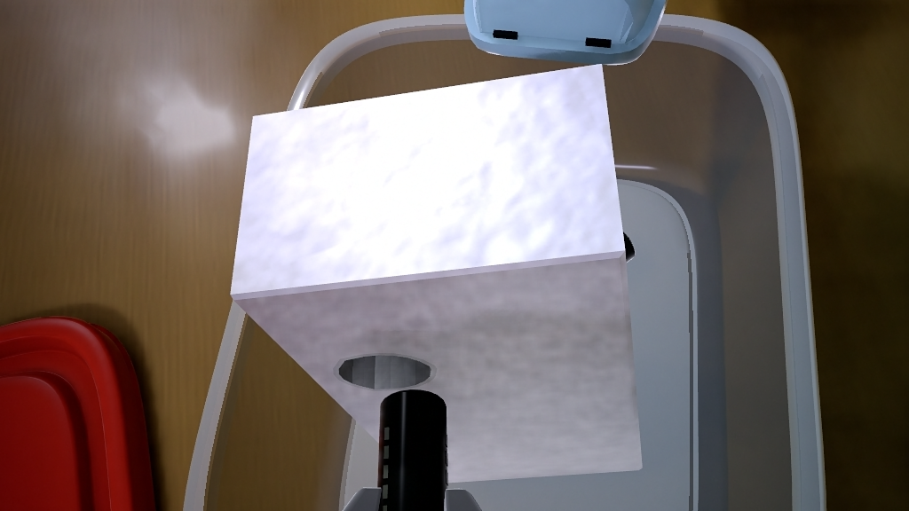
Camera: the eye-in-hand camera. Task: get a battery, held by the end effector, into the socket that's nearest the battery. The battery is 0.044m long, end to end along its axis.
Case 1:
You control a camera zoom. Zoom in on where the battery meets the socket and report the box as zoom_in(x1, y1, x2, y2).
zoom_in(300, 221, 590, 511)
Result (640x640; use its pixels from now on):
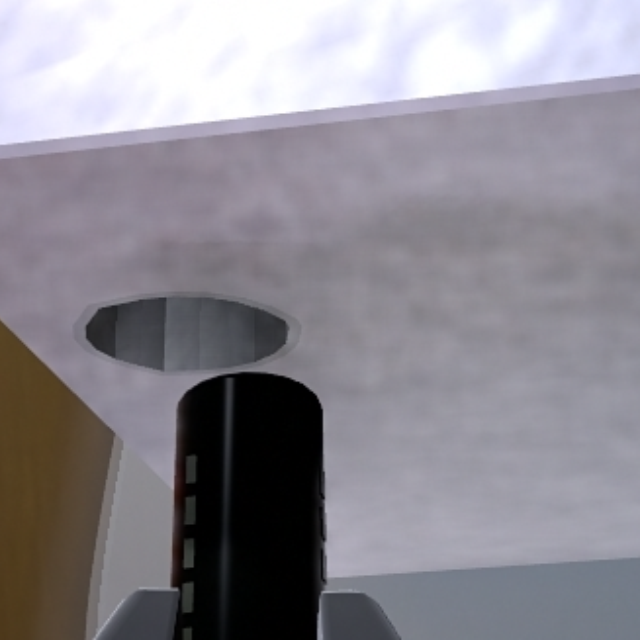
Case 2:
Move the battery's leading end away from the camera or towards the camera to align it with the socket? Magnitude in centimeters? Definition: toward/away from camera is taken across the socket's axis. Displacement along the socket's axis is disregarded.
Away, 0.46 cm
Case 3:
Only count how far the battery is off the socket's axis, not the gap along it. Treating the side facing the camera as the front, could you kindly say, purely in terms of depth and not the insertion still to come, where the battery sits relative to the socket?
In front of it
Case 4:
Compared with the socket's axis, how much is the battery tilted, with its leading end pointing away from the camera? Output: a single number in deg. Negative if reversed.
10
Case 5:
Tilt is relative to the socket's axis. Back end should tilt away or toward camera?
away
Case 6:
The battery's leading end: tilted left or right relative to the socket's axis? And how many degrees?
0 degrees
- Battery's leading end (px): (249, 389)
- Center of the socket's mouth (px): (185, 335)
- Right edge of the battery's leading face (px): (319, 390)
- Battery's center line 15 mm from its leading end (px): (248, 590)
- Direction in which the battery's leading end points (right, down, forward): [-0.02, -0.77, 0.63]
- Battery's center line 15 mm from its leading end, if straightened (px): (247, 603)
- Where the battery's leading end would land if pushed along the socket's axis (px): (250, 312)
